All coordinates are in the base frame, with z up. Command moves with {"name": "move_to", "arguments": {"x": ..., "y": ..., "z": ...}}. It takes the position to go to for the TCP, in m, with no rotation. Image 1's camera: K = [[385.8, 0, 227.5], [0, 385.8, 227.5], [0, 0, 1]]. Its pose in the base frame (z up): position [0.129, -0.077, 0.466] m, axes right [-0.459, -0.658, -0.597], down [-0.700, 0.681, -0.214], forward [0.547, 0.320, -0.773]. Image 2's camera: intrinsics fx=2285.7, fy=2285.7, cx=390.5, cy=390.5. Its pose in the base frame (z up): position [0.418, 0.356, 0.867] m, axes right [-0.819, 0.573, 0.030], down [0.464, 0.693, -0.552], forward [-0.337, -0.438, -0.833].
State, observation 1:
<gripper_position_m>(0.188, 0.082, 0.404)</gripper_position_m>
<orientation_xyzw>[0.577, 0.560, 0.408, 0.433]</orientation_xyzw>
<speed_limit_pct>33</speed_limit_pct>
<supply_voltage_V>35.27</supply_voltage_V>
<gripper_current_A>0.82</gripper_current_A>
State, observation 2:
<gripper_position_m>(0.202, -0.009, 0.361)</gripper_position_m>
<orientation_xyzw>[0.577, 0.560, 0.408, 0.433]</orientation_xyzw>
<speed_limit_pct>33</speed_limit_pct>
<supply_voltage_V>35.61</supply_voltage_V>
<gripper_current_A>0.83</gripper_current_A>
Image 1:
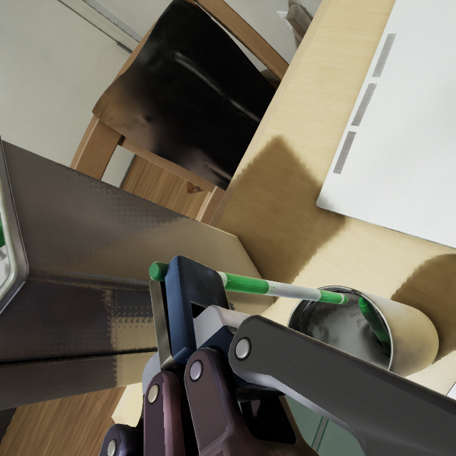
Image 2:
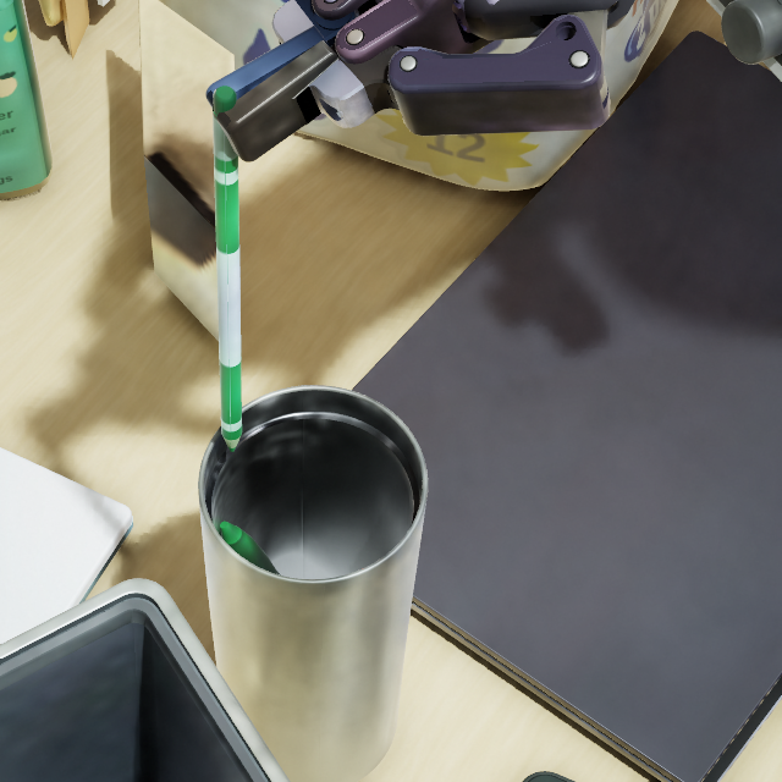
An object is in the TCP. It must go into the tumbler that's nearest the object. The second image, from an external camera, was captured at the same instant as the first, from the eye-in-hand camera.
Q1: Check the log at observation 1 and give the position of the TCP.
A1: (0.188, 0.082, 0.404)

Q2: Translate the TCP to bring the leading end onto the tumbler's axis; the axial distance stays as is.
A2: {"name": "move_to", "arguments": {"x": 0.186, "y": 0.017, "z": 0.361}}

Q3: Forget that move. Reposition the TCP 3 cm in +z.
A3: {"name": "move_to", "arguments": {"x": 0.202, "y": -0.009, "z": 0.391}}
